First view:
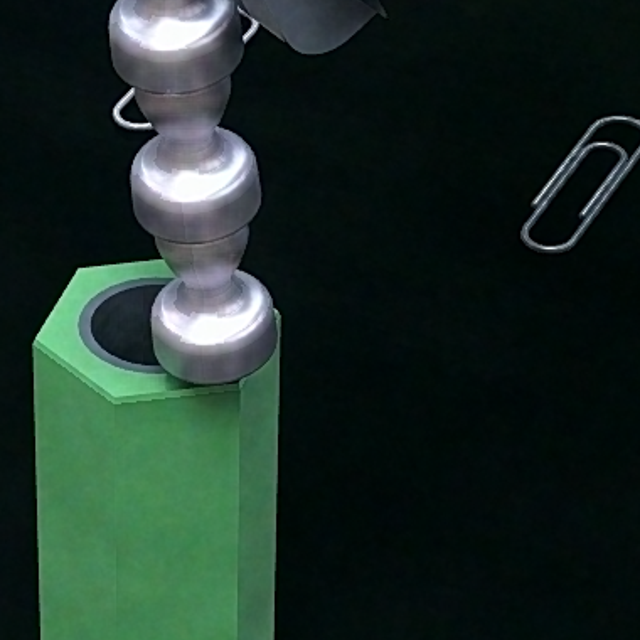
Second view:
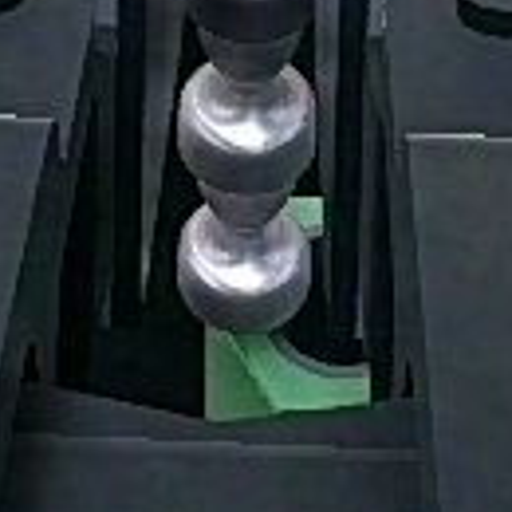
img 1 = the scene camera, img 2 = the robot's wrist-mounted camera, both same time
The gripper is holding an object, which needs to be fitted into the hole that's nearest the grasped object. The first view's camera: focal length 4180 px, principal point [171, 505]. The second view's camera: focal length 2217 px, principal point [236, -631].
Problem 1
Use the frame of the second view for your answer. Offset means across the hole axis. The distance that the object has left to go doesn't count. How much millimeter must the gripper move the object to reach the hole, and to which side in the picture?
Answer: 8.0 mm to the right
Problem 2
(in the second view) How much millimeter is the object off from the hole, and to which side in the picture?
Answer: 8.0 mm to the left
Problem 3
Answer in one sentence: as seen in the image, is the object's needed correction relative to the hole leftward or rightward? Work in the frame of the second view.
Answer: Its needed correction is rightward.
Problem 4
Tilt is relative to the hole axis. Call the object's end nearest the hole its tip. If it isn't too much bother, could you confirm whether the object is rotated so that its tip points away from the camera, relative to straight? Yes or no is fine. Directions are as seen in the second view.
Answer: No
